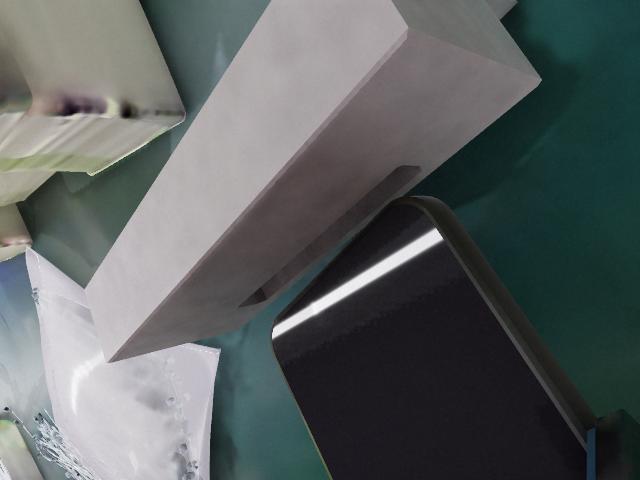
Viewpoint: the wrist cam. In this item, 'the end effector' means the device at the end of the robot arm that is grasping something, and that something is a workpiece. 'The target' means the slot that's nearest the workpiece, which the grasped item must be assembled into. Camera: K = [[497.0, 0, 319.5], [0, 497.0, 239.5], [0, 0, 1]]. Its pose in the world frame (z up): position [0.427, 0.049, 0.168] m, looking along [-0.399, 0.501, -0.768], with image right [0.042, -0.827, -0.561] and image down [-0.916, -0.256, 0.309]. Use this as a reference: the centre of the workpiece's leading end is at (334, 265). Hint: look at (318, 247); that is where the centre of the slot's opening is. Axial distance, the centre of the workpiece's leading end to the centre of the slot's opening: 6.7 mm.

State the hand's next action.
Swing the workpiece's tail end 3.1° left and 4.2° away from the camera, pivoting on its leading end. Move the workpiece 2.1 mm left and 1.8 mm towards the camera. Then slide it straight in.
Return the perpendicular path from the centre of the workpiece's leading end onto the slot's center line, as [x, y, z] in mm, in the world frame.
[0.2, 0.8, 2.6]
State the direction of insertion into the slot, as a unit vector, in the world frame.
[0.65, 0.71, -0.27]
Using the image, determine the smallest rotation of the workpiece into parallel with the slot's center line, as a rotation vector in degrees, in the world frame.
[0, -2, -5]
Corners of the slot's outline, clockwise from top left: (236, 308), (399, 165), (427, 166), (264, 302)
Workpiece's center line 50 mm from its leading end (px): (422, 424)
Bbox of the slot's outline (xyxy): [236, 165, 427, 308]
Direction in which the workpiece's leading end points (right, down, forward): [-0.45, -0.81, 0.37]
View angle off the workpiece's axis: 71.4°
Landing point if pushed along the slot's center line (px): (325, 246)
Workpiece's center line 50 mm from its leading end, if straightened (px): (413, 428)
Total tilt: 5.2°
